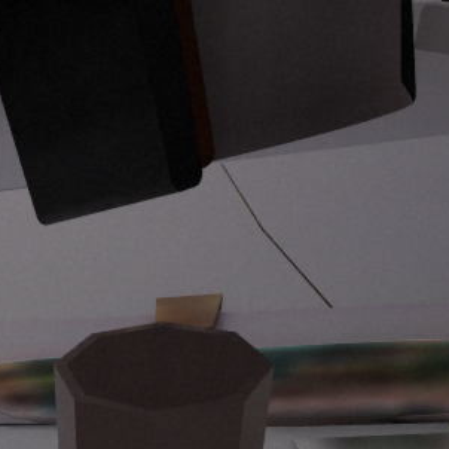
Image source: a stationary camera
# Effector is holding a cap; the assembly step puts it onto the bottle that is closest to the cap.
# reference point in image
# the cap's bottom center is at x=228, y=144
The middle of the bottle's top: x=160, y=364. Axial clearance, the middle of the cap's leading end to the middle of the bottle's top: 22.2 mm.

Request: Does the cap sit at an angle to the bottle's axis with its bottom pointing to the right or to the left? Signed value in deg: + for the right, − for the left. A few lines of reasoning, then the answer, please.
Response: Bottom at x=228, y=144
10 mm back along its center line: x=218, y=32
If it were straight, that would be at x=237, y=28
The difference has a component of 18.7 px to the left
At about 11.38 px/mm, that's 18.7 / 11.38 = 1.6 mm
Its tail end leans asin(1.6 / 10) = 9° that way, so its bottom points to the right
=> 9
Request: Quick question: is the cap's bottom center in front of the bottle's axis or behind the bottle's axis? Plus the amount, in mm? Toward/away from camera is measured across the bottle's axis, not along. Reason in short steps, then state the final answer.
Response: Bottom at x=228, y=144, bottle at x=160, y=364
Gap along the axis ≈ 22.2 mm
Pushed straight on, it lands at x=212, y=347
Its miss has a component of 16.5 px away from the viewer
Scale that way ≈ 3.77 px/mm
Offset = 16.5 / 3.77 = 4.4 mm
=> Behind, 4.4 mm
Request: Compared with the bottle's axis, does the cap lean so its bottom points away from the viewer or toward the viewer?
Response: Toward
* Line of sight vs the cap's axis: 87°
